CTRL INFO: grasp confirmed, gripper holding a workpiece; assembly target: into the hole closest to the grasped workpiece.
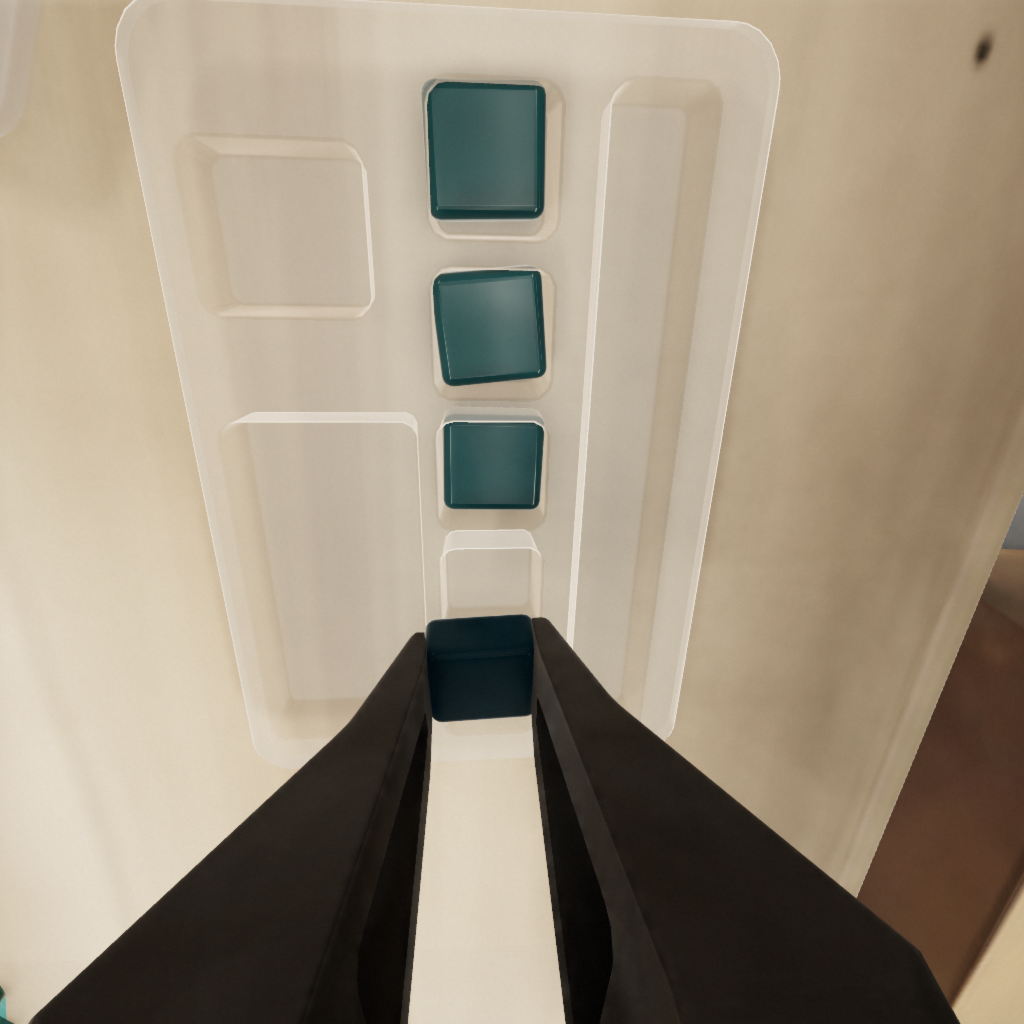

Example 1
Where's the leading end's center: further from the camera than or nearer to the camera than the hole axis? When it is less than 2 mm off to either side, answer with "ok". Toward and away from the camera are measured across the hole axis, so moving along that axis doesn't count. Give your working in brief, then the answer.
Leading end at (480, 648), hole at (491, 596)
Gap along the axis ≈ 15.0 mm
Pushed straight in, it lands at (478, 607)
Its miss has a component of 10.2 px further from the camera
Scale that way ≈ 3.89 px/mm
Offset = 10.2 / 3.89 = 2.6 mm
Answer: Further
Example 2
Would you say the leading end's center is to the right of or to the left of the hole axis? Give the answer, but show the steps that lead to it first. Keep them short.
Leading end at (480, 648), hole at (491, 596)
Gap along the axis ≈ 15.0 mm
Pushed straight in, it lands at (478, 607)
Its miss has a component of 13.5 px to the left
Scale that way ≈ 4.54 px/mm
Offset = 13.5 / 4.54 = 3.0 mm
Answer: Left
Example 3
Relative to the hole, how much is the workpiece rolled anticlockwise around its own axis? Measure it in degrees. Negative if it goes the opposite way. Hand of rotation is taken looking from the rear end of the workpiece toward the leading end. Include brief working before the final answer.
Across its leading end, its midline runs from (429, 652) to (531, 645)
Matched to the hole, that would run from (429, 650) to (531, 647)
So it's rolled about 3° anticlockwise
Answer: 3
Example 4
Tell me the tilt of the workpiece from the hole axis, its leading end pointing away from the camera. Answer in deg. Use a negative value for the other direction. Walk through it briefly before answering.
If it were straight, the workpiece would be seen about 36° from end-on
It's seen about 48° from end-on
Its rear end leans 48 - 36 = 12° further from the camera, so its leading end points nearer to the camera
Answer: -12
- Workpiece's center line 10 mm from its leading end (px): (482, 690)
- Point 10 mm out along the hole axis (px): (493, 622)
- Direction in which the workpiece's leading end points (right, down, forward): [-0.08, -0.57, 0.82]
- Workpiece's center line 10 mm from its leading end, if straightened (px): (482, 682)
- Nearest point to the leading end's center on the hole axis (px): (495, 636)
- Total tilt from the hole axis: 11 deg
